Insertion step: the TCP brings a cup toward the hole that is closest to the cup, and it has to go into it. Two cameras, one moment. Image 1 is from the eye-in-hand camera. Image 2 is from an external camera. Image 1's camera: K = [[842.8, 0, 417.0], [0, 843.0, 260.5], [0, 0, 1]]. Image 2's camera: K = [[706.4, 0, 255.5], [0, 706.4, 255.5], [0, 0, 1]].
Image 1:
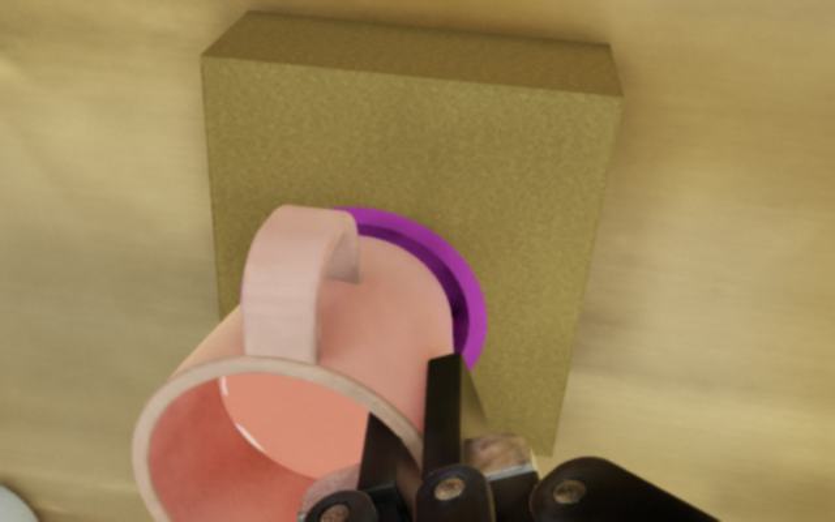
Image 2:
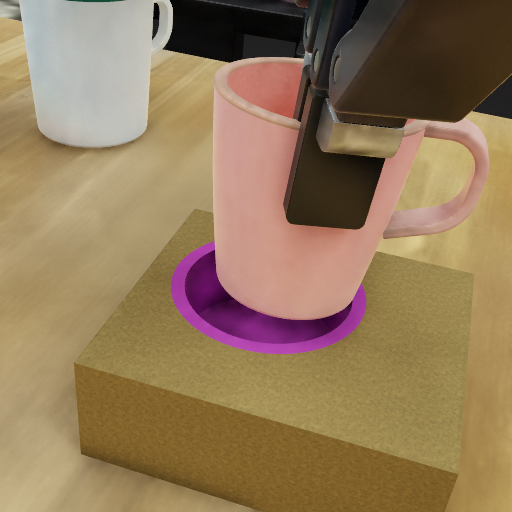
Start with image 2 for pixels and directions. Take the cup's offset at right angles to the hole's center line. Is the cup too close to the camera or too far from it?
Too close

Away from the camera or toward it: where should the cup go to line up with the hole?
Away from it

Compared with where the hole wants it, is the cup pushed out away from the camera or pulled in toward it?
Pulled in

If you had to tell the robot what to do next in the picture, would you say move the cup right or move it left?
I'd say move it left.

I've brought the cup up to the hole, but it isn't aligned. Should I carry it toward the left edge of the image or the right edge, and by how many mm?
The left edge, 5.2 mm

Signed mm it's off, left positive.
-5.2 mm

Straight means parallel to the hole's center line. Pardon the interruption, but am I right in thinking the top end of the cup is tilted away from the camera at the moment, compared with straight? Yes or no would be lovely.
Yes

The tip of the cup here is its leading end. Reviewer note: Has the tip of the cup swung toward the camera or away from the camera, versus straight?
The tip has swung 3° toward the camera.

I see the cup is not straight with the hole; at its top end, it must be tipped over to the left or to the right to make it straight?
It must be tipped to the left.

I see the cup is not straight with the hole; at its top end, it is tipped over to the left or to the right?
It is tipped to the right.
